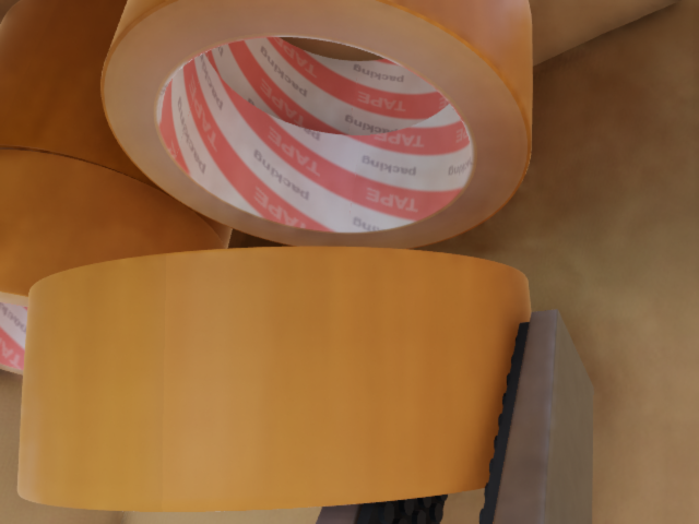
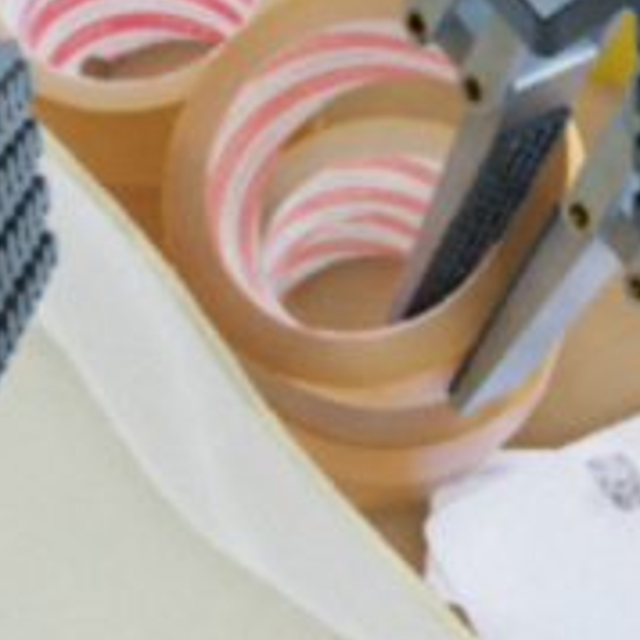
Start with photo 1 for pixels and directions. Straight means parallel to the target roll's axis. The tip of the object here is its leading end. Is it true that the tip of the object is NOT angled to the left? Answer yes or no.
no
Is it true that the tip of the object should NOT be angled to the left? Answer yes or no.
yes
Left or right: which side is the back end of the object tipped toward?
Right
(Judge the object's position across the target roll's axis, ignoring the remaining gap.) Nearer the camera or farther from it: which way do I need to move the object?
Farther from it.
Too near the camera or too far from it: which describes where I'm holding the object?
Too near the camera.
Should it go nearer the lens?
No
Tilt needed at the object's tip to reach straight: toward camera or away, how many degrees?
Away, 13.7°
